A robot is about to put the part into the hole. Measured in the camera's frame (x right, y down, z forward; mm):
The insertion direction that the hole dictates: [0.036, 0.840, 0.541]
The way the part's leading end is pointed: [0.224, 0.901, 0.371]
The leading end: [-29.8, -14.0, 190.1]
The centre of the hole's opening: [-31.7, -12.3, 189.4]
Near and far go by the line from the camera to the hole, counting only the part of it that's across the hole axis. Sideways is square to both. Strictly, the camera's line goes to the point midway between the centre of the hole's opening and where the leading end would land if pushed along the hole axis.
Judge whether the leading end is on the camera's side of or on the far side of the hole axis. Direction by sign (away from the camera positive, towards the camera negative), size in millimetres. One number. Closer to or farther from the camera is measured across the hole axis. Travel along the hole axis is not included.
1.0
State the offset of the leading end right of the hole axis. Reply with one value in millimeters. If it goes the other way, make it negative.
2.2
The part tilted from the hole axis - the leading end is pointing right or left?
right
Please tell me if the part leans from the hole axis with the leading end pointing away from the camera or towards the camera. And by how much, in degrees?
towards, 12°
